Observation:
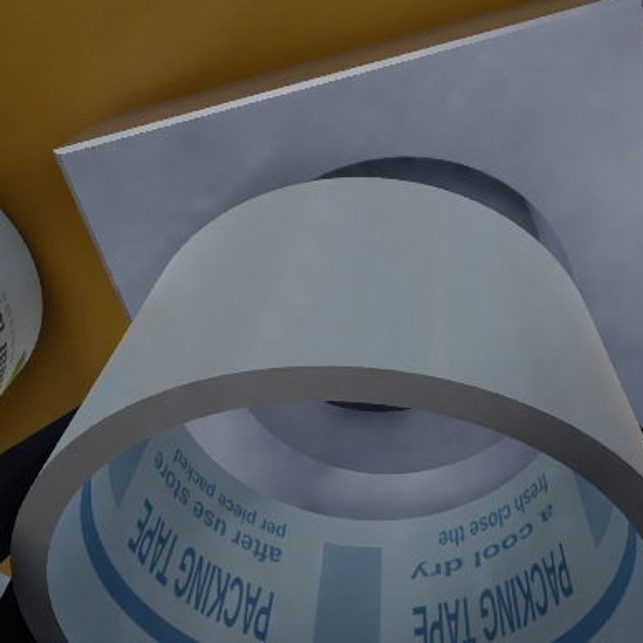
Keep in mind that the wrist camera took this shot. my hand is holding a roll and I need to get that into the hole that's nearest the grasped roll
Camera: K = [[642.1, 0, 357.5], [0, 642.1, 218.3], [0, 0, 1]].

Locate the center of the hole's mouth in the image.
[399, 330]

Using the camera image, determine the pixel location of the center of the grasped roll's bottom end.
[364, 384]

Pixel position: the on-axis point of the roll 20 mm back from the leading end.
[358, 470]

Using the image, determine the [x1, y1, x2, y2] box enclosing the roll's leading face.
[141, 177, 596, 534]

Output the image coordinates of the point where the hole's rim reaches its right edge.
[576, 300]

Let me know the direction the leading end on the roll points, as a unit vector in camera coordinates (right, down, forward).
[0.06, -0.46, 0.89]

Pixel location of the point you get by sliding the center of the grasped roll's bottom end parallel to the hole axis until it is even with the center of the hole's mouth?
[355, 295]

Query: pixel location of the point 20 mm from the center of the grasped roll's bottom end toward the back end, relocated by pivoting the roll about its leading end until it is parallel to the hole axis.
[372, 458]

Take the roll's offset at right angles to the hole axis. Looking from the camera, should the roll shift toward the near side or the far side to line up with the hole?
Far side

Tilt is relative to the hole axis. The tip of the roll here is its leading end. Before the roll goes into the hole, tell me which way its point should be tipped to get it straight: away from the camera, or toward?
Away

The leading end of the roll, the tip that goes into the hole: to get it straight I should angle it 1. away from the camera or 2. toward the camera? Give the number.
1

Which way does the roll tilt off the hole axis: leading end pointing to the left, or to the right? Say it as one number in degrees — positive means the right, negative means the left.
7

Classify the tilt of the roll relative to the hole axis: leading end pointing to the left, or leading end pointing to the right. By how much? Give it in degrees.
7° right
